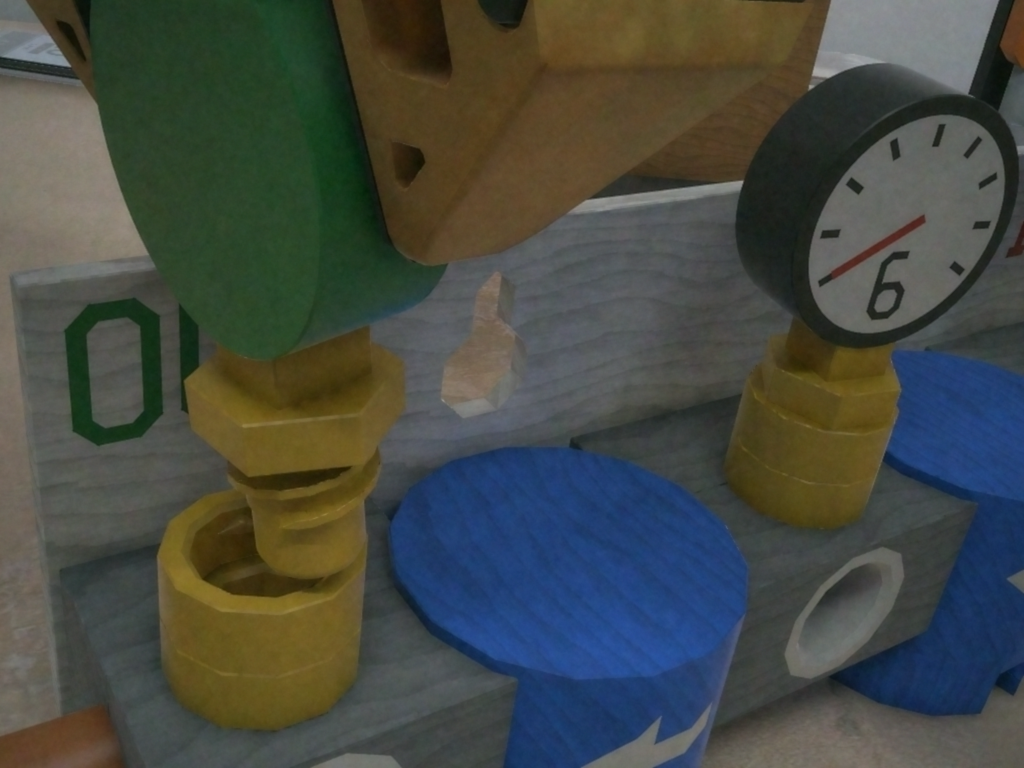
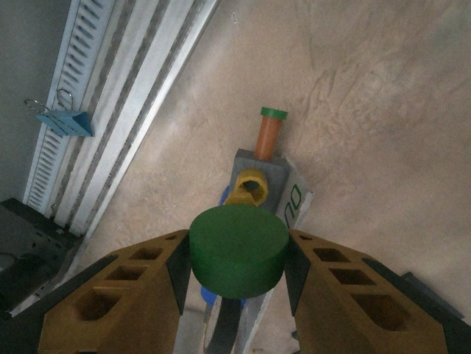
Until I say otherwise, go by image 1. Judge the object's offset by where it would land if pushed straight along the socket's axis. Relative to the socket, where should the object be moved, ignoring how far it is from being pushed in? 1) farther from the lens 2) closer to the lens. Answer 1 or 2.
1
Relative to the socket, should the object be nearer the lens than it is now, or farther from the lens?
Farther
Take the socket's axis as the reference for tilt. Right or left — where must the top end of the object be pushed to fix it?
It must be pushed to the right.
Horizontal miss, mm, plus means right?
6.5 mm
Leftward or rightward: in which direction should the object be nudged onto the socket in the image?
Leftward
